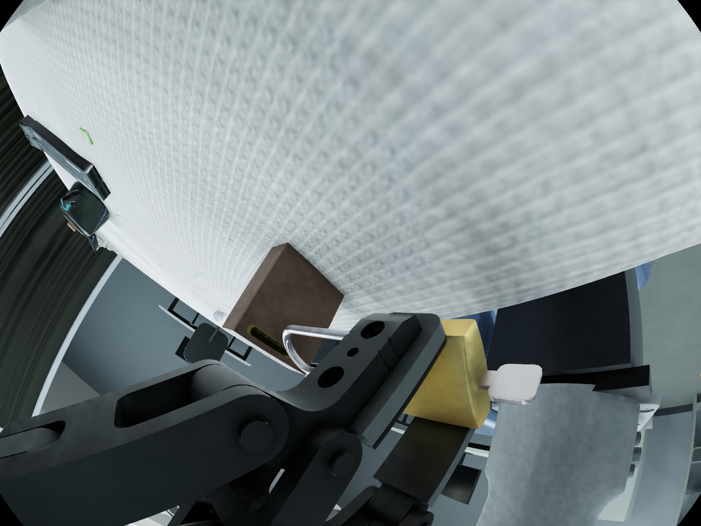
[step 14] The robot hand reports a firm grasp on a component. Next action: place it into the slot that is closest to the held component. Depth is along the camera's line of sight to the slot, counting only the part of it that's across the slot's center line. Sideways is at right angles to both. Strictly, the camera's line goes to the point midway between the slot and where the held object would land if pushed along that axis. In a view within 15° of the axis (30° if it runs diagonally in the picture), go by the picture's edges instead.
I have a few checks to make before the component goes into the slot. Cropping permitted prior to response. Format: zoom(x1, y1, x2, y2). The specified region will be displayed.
zoom(220, 240, 470, 490)
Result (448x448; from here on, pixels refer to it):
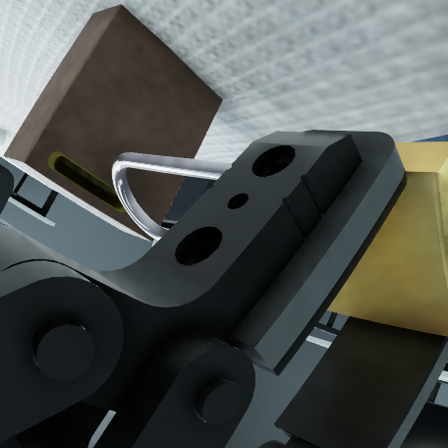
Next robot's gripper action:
Turn the component 31 degrees counterclockwise, as seen from its back end. Then slide it straight in.
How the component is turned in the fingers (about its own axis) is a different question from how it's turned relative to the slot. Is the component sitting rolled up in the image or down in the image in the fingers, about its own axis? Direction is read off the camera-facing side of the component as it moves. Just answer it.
up
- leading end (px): (120, 193)
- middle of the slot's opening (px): (90, 183)
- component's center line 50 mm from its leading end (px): (235, 217)
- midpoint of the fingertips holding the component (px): (375, 260)
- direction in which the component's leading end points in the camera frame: [-0.69, 0.11, 0.71]
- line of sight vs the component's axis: 32 degrees
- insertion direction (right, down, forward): [-0.67, 0.10, 0.73]
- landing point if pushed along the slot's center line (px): (90, 184)
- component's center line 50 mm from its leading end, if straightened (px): (231, 220)
